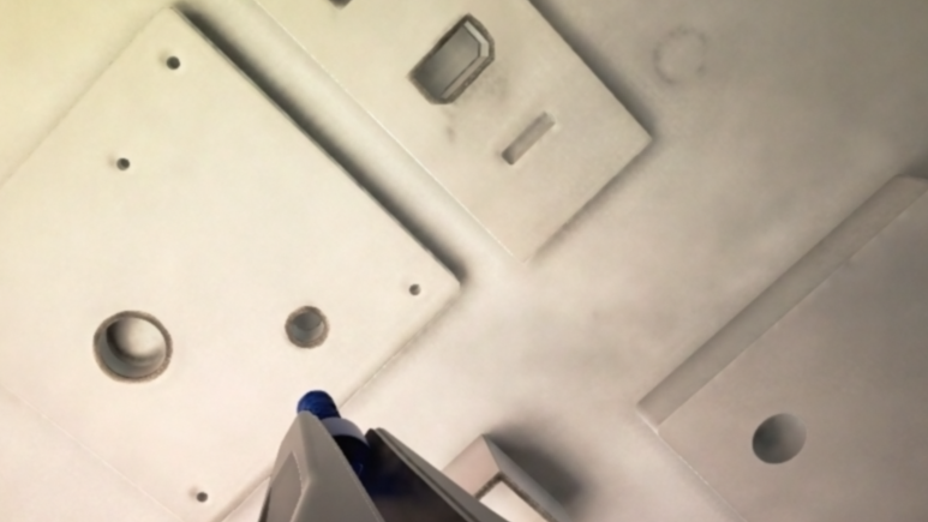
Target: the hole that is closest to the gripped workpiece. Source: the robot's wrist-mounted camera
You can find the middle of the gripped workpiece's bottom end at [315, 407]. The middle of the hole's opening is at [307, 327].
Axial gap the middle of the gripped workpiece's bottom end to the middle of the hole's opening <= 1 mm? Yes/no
no

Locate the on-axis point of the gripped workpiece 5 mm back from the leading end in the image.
[318, 416]

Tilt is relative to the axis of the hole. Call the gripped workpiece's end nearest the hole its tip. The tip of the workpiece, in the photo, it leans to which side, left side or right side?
left

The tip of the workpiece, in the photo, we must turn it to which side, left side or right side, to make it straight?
right

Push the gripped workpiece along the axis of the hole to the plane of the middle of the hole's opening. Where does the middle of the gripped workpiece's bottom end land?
[306, 312]

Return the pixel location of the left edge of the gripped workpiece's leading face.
[295, 410]

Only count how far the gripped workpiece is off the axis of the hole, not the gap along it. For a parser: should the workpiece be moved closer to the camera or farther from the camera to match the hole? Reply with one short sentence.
It should be moved farther from the camera.

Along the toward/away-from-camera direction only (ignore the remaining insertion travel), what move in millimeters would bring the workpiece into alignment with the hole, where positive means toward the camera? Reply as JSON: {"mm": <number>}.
{"mm": -4.6}

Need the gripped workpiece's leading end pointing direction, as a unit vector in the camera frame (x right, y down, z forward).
[-0.17, -0.12, 0.98]

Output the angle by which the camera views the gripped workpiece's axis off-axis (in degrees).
23°

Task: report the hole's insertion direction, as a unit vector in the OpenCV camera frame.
[-0.07, -0.25, 0.97]
